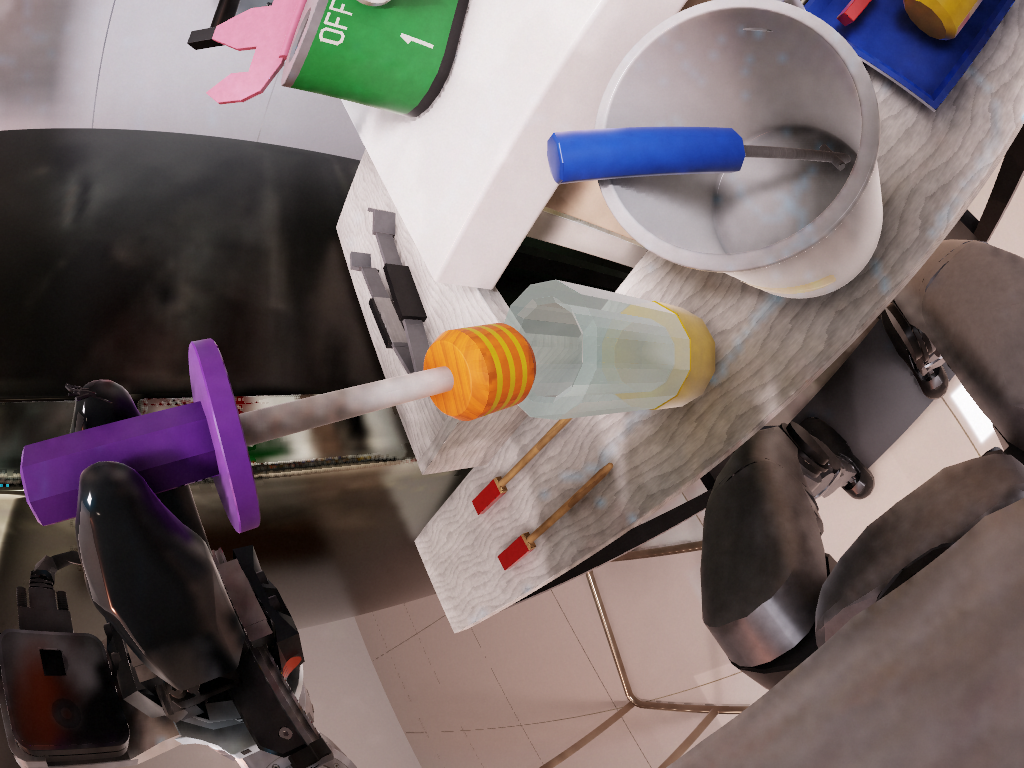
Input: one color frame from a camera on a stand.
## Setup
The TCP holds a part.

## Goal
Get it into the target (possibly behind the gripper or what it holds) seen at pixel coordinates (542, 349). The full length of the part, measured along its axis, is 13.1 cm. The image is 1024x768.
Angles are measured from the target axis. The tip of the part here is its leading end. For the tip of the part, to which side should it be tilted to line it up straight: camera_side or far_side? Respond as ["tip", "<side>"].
["tip", "camera_side"]

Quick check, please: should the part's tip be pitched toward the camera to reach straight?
Yes

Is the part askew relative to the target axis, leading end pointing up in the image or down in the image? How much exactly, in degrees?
10 degrees up

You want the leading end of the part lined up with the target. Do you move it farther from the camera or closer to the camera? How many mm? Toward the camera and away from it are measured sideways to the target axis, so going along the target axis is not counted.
0.4 mm closer

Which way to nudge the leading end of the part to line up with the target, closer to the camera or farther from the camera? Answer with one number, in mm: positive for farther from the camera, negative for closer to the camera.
-0.4

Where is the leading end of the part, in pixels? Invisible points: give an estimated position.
(510, 362)

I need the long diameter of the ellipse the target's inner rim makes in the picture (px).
104

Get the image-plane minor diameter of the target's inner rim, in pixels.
72

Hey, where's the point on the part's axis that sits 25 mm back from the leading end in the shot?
(448, 378)

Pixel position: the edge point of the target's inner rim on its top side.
(544, 297)

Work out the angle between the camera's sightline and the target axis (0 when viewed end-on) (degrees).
45

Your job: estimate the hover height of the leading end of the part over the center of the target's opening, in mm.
13.5

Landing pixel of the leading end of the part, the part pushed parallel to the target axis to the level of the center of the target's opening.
(541, 363)
